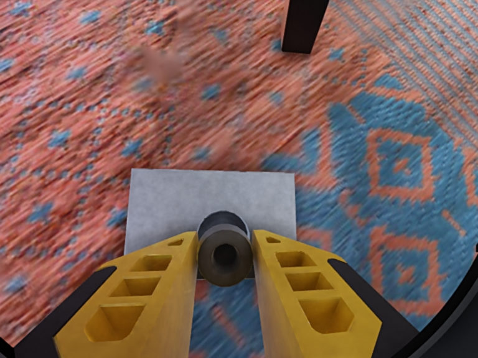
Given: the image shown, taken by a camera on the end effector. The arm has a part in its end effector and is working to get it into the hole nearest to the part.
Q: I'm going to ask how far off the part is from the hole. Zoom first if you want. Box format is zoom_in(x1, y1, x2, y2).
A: zoom_in(170, 180, 340, 350)
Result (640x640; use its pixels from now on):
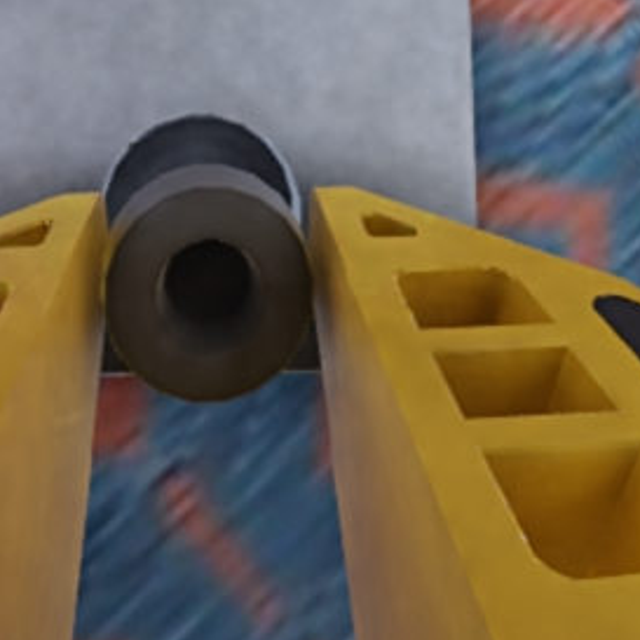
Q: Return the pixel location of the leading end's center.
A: (205, 266)
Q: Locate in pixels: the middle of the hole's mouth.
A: (200, 216)
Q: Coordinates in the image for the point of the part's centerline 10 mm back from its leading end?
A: (209, 287)
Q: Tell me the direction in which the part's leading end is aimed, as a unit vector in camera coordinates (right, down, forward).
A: [-0.11, 0.09, 0.99]
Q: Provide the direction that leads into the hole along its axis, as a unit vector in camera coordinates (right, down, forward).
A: [-0.09, 0.16, 0.98]
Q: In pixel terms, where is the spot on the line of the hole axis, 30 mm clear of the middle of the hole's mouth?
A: (208, 248)
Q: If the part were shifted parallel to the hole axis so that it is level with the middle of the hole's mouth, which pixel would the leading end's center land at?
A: (204, 262)
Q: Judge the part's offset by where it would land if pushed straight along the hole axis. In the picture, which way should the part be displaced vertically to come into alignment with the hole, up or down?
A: Up
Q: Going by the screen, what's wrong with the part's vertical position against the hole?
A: It's low
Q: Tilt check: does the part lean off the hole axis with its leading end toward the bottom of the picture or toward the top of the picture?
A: Up
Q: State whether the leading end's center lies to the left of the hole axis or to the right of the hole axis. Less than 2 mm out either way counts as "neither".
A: neither
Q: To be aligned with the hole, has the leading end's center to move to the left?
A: Yes
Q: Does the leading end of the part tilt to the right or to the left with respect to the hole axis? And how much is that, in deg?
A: 1° left
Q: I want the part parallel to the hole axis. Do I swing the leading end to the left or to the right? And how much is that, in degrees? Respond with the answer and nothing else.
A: 1° right
